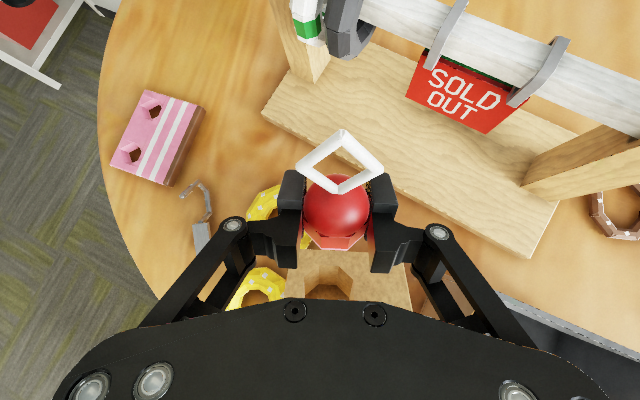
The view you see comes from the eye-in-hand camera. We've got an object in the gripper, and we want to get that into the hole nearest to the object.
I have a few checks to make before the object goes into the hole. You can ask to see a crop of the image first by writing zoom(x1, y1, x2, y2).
zoom(220, 0, 590, 370)
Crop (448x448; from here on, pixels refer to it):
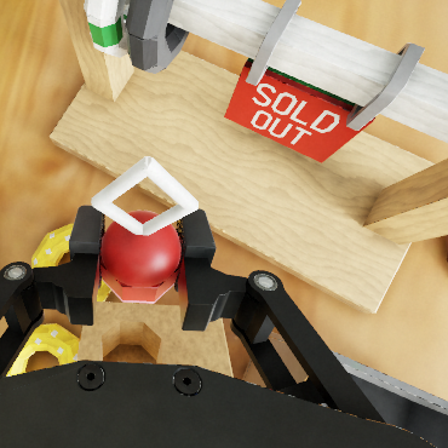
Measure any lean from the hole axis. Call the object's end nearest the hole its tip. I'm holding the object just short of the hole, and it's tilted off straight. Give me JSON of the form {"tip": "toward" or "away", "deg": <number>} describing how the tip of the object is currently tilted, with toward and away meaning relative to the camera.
{"tip": "away", "deg": 16}
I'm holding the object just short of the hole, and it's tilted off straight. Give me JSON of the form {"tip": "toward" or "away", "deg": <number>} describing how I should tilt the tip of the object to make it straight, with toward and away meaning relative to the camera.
{"tip": "toward", "deg": 16}
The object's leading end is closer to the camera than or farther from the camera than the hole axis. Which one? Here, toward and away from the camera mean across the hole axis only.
farther
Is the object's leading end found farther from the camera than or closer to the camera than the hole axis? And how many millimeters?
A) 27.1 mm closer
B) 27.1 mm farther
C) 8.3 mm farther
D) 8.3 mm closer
C
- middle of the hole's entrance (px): (131, 348)
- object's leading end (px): (139, 269)
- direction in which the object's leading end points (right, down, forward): [0.02, 0.48, 0.88]
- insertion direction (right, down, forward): [-0.02, 0.70, 0.72]
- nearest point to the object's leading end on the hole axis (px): (136, 290)
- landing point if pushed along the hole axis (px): (133, 329)
